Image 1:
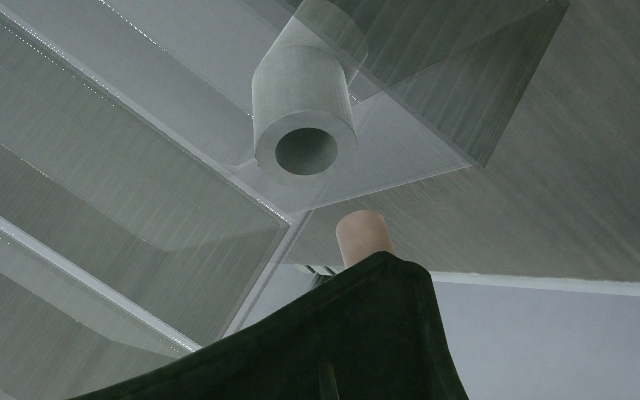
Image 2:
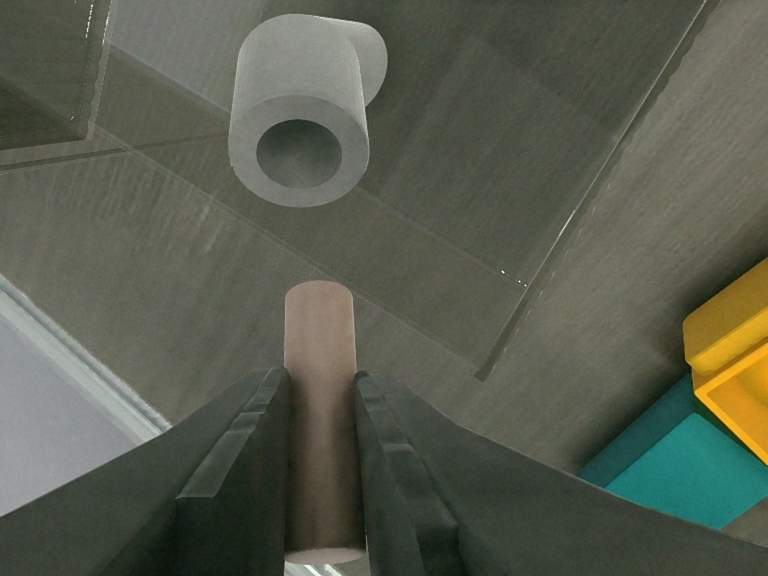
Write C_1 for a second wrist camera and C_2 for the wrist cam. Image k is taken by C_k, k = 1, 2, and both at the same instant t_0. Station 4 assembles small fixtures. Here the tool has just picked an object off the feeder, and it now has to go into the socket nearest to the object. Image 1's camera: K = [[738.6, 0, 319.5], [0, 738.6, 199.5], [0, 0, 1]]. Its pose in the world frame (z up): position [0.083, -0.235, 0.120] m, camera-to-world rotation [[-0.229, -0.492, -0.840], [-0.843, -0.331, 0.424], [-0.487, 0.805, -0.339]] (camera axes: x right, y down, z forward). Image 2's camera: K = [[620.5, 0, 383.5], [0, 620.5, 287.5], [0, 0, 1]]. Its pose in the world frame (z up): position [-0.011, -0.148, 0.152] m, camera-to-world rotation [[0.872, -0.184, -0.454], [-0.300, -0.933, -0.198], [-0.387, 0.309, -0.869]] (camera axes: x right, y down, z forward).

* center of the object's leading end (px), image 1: [360, 226]
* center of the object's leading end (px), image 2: [319, 299]
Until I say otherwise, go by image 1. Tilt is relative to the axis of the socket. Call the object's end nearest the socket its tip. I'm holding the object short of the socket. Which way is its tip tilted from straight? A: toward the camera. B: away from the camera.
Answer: A
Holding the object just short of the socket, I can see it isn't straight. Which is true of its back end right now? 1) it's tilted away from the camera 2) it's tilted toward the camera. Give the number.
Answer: 1
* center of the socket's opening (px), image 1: [306, 152]
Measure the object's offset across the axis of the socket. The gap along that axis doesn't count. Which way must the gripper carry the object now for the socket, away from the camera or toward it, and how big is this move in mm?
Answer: Toward the camera, 1 mm.
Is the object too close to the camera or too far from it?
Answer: Too far
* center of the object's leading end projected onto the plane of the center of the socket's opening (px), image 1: [346, 150]
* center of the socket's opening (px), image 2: [299, 155]
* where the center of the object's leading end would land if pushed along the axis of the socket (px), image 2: [316, 195]
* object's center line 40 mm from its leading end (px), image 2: [323, 527]
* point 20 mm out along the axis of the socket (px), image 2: [299, 225]
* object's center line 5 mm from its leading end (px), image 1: [364, 242]
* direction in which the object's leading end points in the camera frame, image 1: [-0.19, -0.72, 0.67]
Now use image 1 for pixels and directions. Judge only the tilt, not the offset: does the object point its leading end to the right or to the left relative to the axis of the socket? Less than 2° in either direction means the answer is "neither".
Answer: left
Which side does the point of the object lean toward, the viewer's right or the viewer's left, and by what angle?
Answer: The viewer's left, 6°
